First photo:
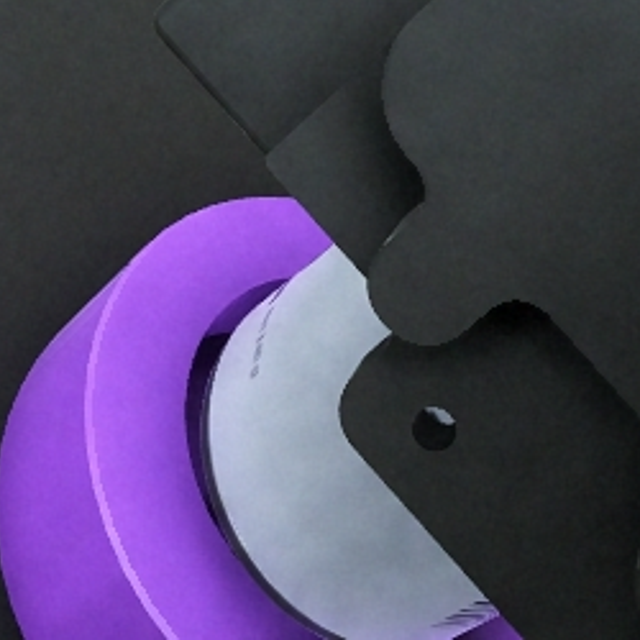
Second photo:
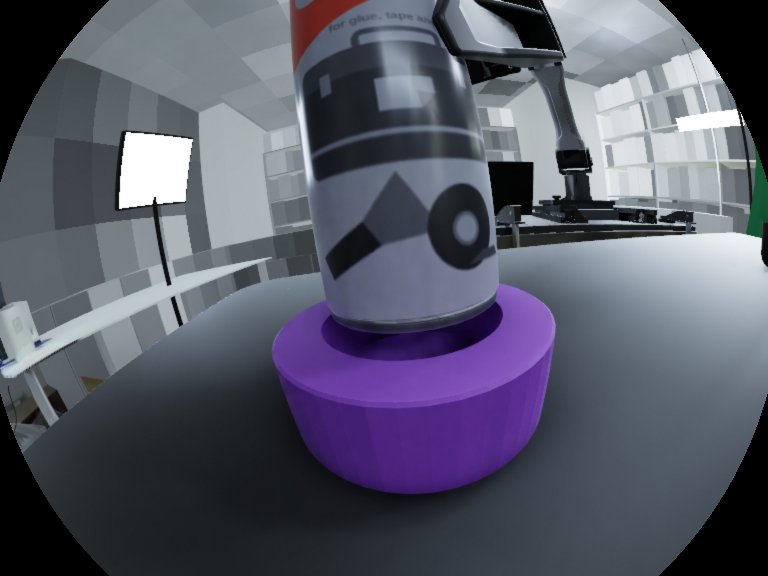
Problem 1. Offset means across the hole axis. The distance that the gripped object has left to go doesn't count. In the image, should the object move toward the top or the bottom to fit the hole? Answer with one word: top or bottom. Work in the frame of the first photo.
top

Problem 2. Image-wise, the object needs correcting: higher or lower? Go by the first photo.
Higher

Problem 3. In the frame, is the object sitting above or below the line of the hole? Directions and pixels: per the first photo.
Below

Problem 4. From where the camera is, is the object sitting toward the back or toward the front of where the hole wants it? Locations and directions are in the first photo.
front

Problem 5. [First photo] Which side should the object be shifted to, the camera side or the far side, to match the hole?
The far side, 3.8 mm.

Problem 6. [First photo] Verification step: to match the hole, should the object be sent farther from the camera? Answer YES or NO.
YES
